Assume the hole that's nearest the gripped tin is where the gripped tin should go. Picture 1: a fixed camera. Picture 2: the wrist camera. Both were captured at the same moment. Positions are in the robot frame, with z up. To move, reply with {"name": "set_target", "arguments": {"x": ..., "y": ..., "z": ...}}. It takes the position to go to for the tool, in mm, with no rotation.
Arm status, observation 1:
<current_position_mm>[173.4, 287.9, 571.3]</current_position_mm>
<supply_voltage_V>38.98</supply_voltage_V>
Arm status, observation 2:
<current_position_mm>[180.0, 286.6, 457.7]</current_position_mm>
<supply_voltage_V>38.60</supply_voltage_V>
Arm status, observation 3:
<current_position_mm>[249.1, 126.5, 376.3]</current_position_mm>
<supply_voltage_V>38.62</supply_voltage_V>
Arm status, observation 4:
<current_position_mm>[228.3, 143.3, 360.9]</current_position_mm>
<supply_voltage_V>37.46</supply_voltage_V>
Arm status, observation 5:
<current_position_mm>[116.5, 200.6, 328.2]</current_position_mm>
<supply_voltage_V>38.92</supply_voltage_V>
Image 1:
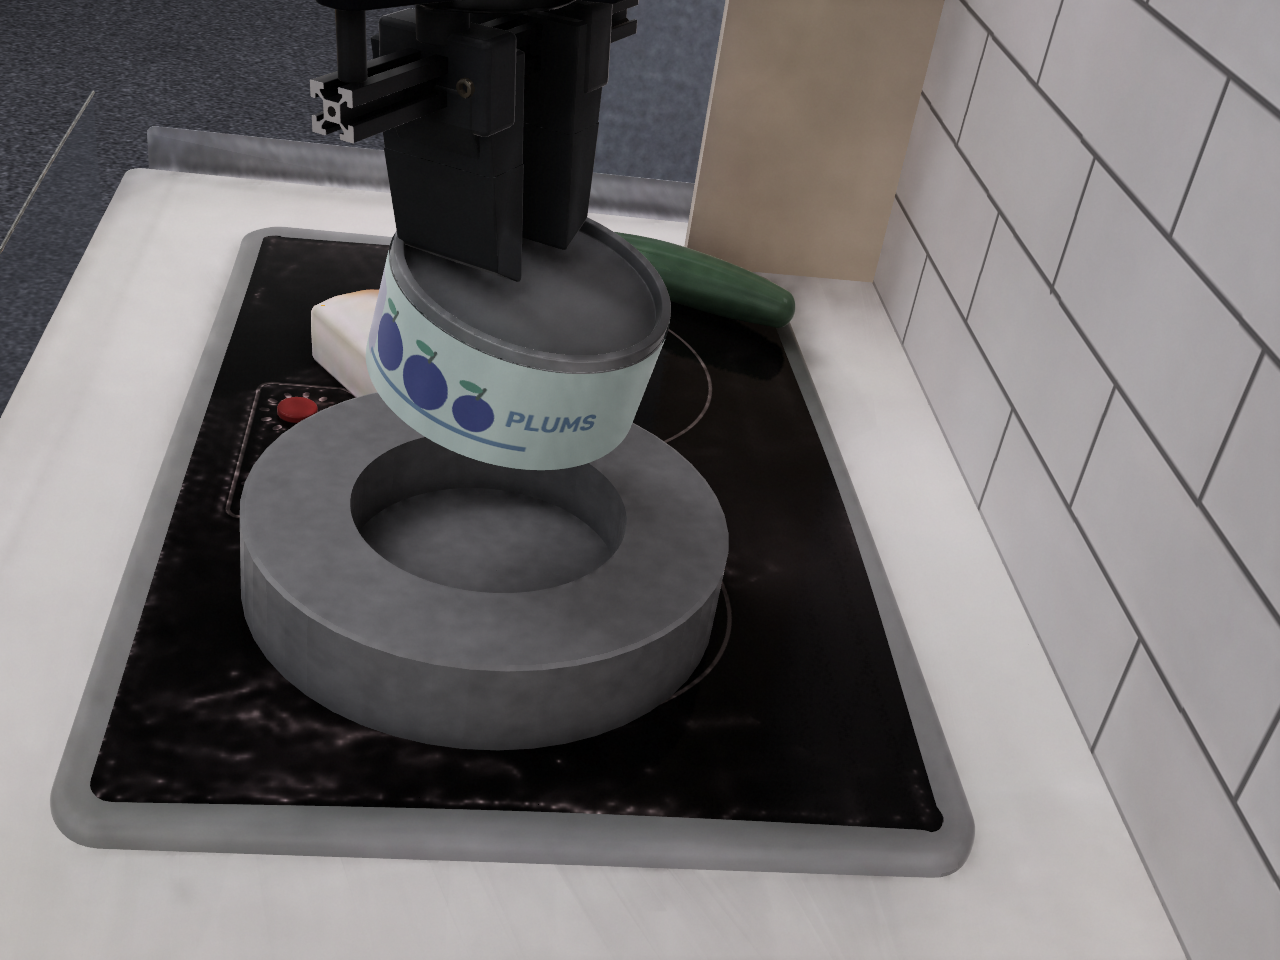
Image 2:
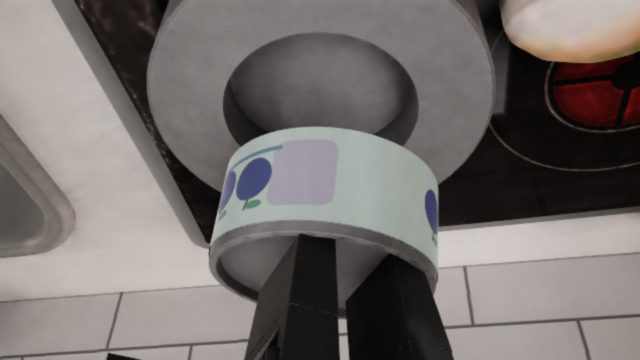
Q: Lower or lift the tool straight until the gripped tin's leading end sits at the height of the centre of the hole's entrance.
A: {"name": "set_target", "arguments": {"x": 116.5, "y": 200.6, "z": 293.9}}
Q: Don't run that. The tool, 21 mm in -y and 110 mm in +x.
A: {"name": "set_target", "arguments": {"x": 226.5, "y": 179.6, "z": 328.2}}
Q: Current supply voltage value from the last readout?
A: 38.92 V
